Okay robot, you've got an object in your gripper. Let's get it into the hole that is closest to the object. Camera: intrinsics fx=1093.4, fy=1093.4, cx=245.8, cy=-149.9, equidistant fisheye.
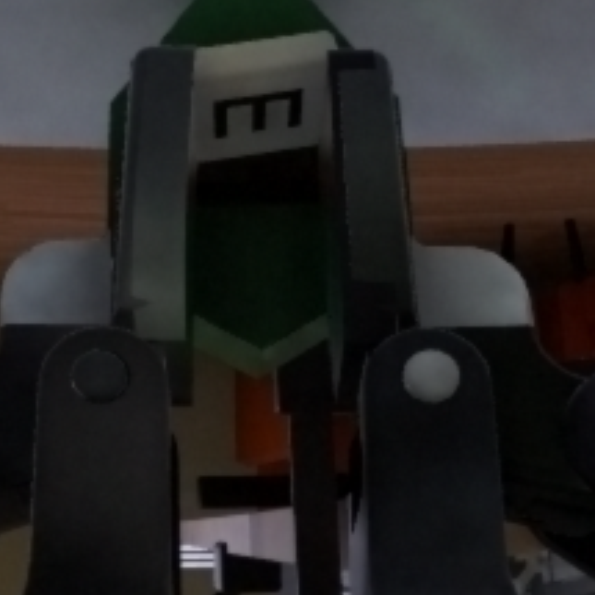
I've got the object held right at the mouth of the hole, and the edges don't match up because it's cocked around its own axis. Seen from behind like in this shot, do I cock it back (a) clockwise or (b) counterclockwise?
a

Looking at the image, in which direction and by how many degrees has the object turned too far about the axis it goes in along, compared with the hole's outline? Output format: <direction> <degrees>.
counterclockwise 9

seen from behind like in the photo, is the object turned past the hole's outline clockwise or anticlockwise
anticlockwise

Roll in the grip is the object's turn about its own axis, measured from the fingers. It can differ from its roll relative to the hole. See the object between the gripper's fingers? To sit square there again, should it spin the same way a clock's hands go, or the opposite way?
It should spin the same way as a clock's hands, by 11°.

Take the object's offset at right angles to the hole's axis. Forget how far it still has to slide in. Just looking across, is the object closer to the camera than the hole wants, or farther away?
farther away

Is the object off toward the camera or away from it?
away

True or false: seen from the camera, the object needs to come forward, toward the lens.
True

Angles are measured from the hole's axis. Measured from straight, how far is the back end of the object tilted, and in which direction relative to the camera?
14°, away from the camera

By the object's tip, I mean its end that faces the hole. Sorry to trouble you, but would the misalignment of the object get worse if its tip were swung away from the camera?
No

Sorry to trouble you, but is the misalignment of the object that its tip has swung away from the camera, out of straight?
No
